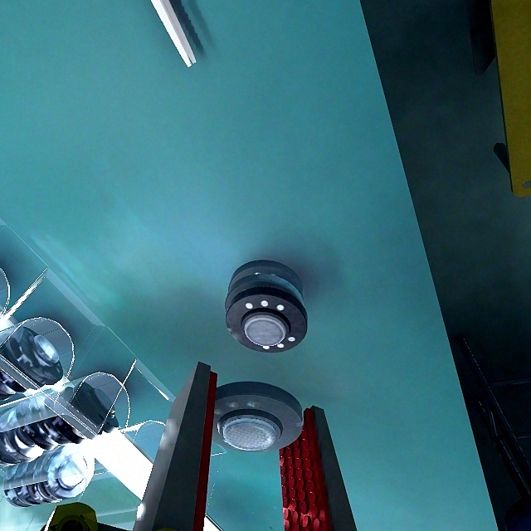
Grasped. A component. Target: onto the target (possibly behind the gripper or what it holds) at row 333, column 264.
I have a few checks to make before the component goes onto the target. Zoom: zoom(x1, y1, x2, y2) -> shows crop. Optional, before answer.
zoom(120, 240, 360, 480)
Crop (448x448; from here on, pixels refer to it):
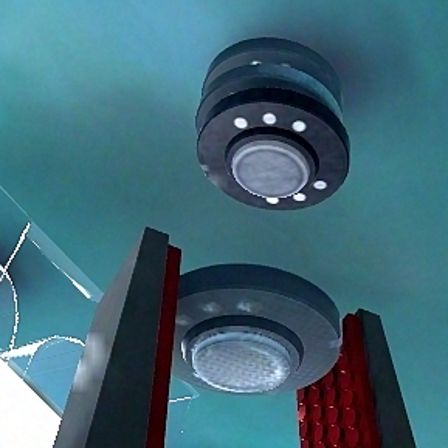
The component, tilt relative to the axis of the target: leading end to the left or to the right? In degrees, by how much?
Left, 4.9°
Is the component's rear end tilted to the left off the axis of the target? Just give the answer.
No
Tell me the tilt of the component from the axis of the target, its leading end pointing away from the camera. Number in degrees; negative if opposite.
-0.5
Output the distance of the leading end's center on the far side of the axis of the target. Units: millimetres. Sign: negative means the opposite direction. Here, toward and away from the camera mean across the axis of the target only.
-3
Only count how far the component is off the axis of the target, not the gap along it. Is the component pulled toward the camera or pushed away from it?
pulled
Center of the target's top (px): x=269, y=173
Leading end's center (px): x=245, y=321
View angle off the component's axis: 57.1°
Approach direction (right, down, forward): [0.13, -0.60, 0.79]
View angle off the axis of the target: 46.5°
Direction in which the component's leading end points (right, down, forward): [0.04, -0.62, 0.78]
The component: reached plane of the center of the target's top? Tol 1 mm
No
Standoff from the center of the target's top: 41 mm
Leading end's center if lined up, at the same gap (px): x=242, y=328
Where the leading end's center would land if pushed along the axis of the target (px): x=272, y=166
